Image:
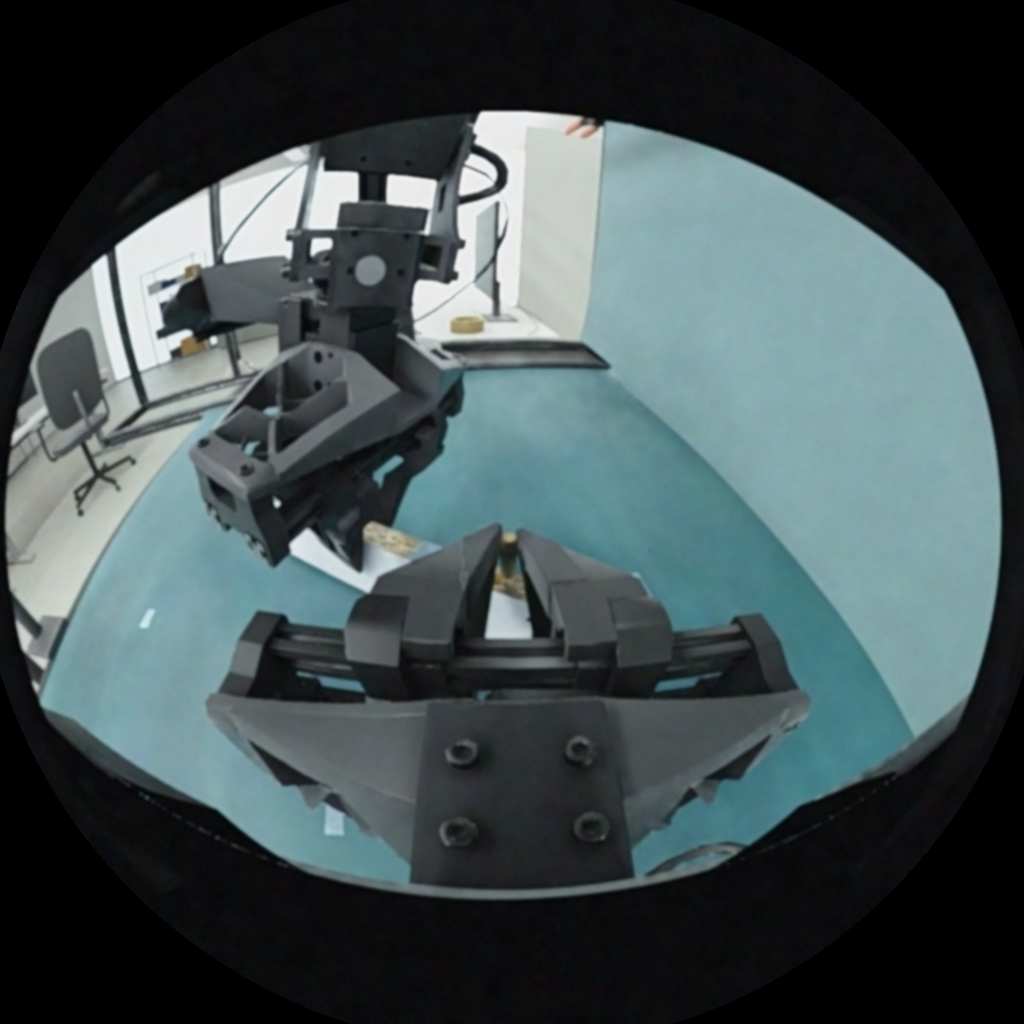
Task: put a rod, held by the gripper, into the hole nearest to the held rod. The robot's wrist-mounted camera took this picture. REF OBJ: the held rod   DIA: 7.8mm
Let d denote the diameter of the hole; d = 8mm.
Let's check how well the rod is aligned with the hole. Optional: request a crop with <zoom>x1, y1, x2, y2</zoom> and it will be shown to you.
<zoom>470, 510, 570, 610</zoom>
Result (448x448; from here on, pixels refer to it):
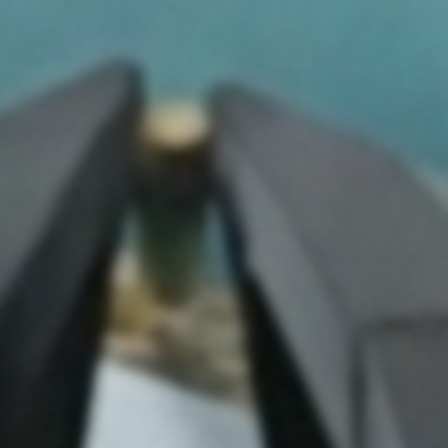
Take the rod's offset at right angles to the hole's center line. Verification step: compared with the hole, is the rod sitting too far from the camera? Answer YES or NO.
NO
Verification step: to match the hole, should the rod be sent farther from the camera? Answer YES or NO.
YES
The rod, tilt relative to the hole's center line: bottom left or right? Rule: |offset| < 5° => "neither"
neither
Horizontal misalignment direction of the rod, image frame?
right
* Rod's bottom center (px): [170, 289]
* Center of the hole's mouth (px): [124, 310]
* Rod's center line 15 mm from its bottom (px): [172, 191]
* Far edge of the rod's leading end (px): [171, 264]
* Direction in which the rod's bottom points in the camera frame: [-0.02, 0.77, 0.64]
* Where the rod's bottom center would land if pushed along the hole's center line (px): [168, 324]
